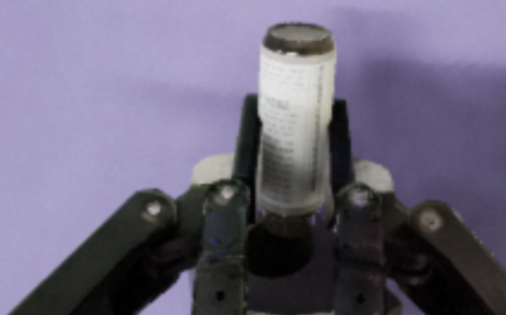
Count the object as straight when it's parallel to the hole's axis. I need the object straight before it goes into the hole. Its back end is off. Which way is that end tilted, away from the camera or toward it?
Away from the camera.
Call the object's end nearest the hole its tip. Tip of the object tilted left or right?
Left
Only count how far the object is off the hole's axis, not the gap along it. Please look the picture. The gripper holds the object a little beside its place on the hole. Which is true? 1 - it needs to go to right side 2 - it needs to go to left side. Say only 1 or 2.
2
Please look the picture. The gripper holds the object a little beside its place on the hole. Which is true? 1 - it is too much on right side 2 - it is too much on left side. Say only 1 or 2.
1
